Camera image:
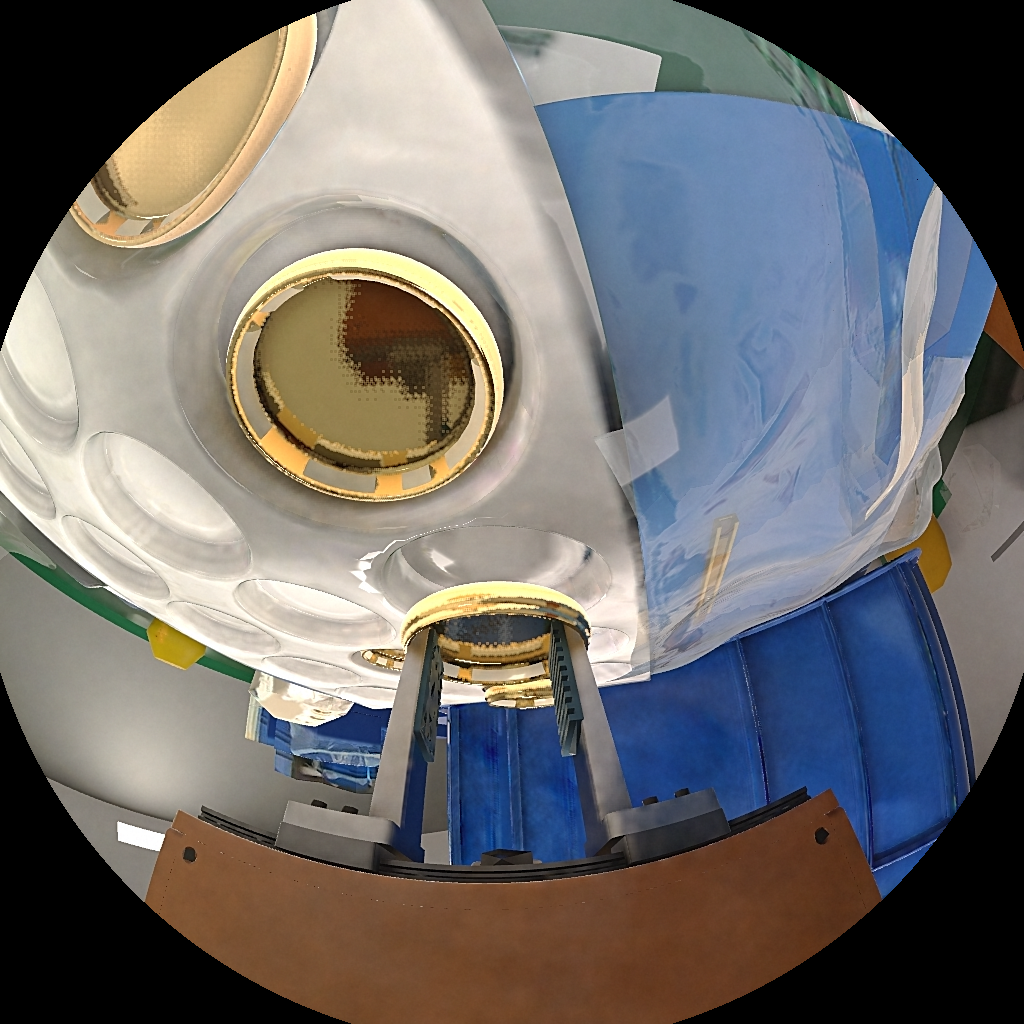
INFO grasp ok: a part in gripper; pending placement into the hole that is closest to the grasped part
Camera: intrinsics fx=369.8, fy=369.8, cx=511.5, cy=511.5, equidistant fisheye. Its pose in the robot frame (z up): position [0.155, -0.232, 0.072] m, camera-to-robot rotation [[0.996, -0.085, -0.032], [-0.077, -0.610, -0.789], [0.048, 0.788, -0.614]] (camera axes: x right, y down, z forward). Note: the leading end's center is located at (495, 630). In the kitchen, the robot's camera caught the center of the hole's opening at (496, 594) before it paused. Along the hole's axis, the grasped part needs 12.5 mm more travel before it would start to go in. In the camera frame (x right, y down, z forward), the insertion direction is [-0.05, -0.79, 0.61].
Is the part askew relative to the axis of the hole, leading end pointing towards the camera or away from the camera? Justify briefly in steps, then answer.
If it were straight, the part would be seen about 70° from end-on
It's seen about 63° from end-on
Its tail end leans 70 - 63 = 7° towards the camera, so its leading end points away from the camera
Answer: Away
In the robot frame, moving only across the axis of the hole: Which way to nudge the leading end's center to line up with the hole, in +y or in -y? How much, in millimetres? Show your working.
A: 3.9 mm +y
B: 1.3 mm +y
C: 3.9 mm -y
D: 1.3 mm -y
Move right ≈ 0.6 mm, along [0.99, -0.10, 0.00]
Move away from the camera ≈ -4.0 mm, along [-0.10, -0.99, 0.00]
y: 0.6 × -0.1 + -4.0 × -0.99 = 3.9 mm
Answer: A
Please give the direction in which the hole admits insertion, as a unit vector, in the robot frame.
[0.00, 0.00, -1.00]
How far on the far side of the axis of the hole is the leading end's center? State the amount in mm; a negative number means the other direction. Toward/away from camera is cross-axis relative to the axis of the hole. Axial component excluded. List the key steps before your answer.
Leading end at (495, 630), hole at (496, 594)
Gap along the axis ≈ 12.5 mm
Pushed straight in, it lands at (494, 599)
Its miss has a component of 4.5 px away from the camera
Scale that way ≈ 1.12 px/mm
Offset = 4.5 / 1.12 = 4.0 mm
Answer: 4.0
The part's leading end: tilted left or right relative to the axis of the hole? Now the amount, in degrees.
0 degrees
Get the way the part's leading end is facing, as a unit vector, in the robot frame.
[-0.02, -0.13, -0.99]
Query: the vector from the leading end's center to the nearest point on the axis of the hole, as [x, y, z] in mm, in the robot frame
[1.0, 3.9, 0.0]
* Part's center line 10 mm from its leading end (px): (496, 655)
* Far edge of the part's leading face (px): (497, 663)
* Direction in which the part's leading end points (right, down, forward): [-0.05, -0.70, 0.71]
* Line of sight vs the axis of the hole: 65 degrees
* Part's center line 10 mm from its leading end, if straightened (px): (496, 656)
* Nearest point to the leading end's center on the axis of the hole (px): (497, 626)
